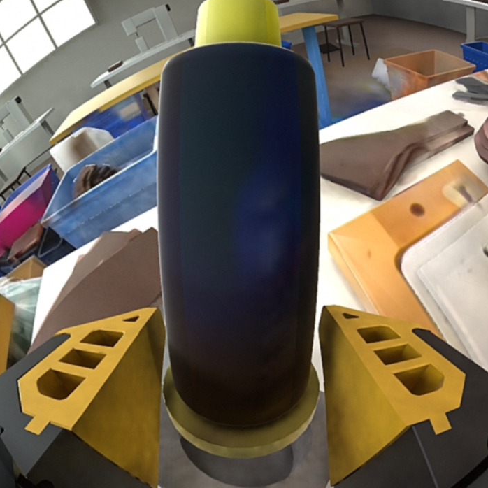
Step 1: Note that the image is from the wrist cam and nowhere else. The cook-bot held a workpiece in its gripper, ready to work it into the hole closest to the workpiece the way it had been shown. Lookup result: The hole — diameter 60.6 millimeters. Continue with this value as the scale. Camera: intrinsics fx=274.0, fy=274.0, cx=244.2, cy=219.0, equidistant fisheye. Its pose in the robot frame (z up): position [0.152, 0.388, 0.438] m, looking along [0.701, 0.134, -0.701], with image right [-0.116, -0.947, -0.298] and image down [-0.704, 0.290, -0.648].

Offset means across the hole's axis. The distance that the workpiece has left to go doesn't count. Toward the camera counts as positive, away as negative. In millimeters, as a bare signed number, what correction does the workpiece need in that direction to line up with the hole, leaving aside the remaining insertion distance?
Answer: 2.2

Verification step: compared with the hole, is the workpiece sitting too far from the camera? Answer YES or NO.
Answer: YES

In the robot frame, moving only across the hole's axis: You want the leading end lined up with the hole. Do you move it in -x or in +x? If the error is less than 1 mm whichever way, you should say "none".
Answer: -x

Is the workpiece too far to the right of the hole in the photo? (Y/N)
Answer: N

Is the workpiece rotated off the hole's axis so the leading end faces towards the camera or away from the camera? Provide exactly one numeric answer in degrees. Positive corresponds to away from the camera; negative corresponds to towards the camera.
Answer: 3

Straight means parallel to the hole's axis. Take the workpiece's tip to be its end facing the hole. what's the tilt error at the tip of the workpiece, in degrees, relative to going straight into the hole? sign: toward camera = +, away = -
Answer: -3°

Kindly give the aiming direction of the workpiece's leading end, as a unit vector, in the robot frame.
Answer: [-0.46, 0.32, -0.83]

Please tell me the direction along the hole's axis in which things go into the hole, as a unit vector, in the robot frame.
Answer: [-0.44, 0.47, -0.77]

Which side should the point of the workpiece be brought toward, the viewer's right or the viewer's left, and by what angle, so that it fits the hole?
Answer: The viewer's left, 9°

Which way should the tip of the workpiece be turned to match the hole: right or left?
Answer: Left

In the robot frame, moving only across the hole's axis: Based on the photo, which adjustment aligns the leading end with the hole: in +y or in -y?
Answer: -y
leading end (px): [241, 392]
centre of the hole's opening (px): [246, 427]
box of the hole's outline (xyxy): [177, 378, 311, 487]
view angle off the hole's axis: 31°
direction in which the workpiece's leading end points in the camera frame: [0.00, 0.95, 0.30]
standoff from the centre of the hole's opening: 22.5 mm
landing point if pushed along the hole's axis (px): [233, 419]
